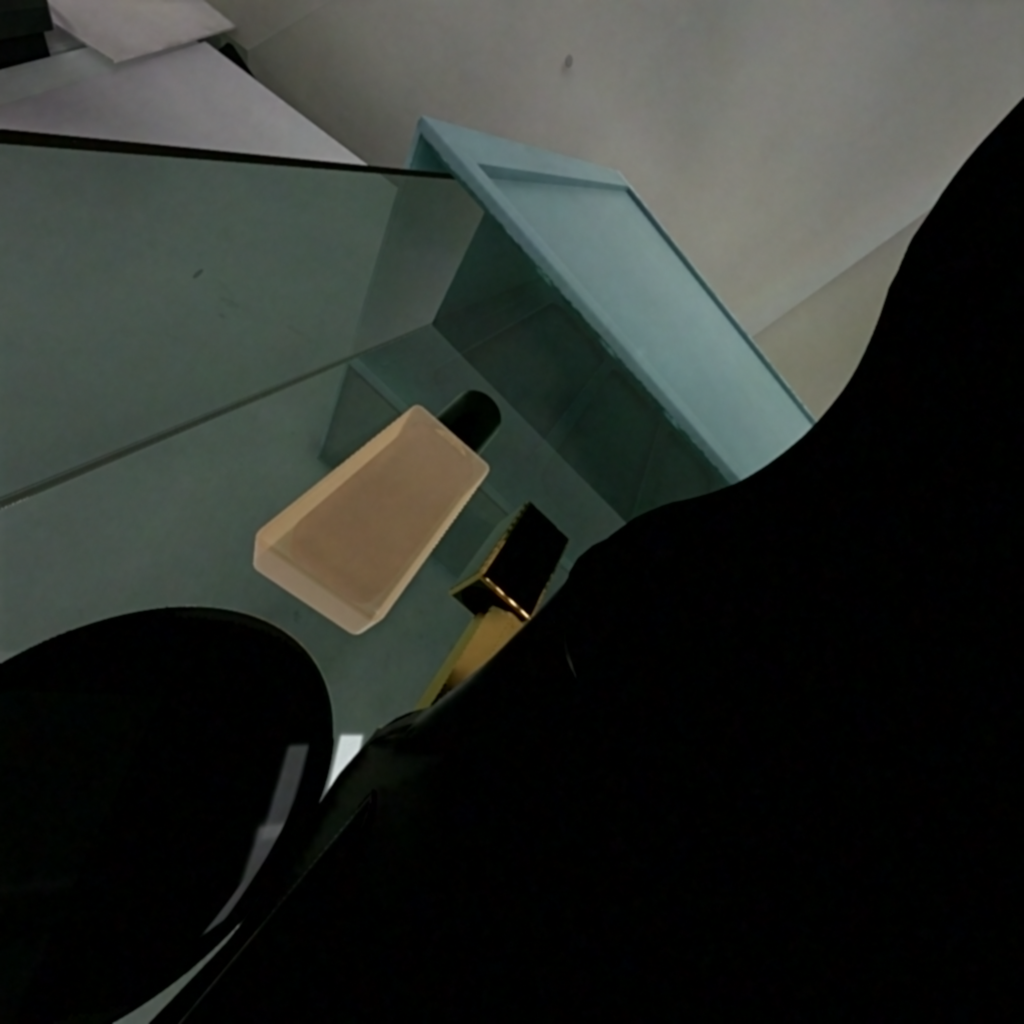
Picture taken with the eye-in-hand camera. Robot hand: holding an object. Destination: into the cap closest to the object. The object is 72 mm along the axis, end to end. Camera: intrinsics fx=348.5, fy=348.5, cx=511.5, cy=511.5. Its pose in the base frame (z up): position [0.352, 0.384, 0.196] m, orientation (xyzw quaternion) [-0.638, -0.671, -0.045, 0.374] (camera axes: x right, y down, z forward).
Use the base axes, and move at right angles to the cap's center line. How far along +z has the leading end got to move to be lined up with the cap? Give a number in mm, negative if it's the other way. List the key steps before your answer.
Move right ≈ -6.9 mm, along [0.57, 0.74, 0.35]
Move to the far side ≈ 3.5 mm, along [0.21, 0.28, -0.94]
z: -6.9 × 0.35 + 3.5 × -0.94 = -5.7 mm
Final answer: -5.7
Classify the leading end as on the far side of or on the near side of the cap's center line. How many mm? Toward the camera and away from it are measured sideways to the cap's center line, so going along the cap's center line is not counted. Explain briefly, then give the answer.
Leading end at x=502, y=625, cap at x=487, y=607
Gap along the axis ≈ 4.3 mm
Pushed straight in, it lands at x=508, y=613
Its miss has a component of 5.5 px to the near side
Scale that way ≈ 1.56 px/mm
Offset = 5.5 / 1.56 = 3.5 mm
Final answer: Near side, 3.5 mm
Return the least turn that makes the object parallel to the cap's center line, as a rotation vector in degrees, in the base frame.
[1, 1, 1]
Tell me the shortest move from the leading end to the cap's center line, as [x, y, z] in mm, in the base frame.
[-3.2, -4.2, -5.7]
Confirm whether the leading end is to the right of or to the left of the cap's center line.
Right
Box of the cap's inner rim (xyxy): [461, 586, 513, 626]
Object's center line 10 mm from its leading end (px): x=486, y=653
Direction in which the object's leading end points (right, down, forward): [0.43, -0.57, 0.70]
